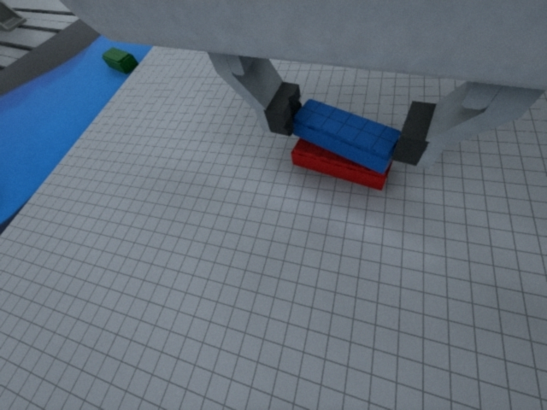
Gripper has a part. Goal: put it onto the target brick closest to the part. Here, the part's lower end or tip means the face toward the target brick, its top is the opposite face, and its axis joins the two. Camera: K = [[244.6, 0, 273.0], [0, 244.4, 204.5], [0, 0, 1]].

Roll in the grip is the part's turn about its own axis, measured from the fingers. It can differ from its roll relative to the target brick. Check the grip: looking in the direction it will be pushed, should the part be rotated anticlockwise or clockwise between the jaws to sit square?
It should be rotated anticlockwise between the jaws.

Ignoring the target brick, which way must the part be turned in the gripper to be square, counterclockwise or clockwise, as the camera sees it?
It must be turned counterclockwise in the gripper.

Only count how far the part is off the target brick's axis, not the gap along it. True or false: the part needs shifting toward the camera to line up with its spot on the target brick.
True

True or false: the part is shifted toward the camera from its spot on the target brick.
False

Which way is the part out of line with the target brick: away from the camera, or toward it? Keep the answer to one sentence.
It is out of line away from the camera.

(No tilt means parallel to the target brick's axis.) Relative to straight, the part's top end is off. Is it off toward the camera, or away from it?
toward

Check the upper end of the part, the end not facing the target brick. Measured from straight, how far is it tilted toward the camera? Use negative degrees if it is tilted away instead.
4°

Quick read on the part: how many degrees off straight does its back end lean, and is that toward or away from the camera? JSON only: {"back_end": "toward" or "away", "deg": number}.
{"back_end": "toward", "deg": 4}

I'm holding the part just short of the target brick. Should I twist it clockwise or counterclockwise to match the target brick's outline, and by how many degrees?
Counterclockwise, 10 degrees.
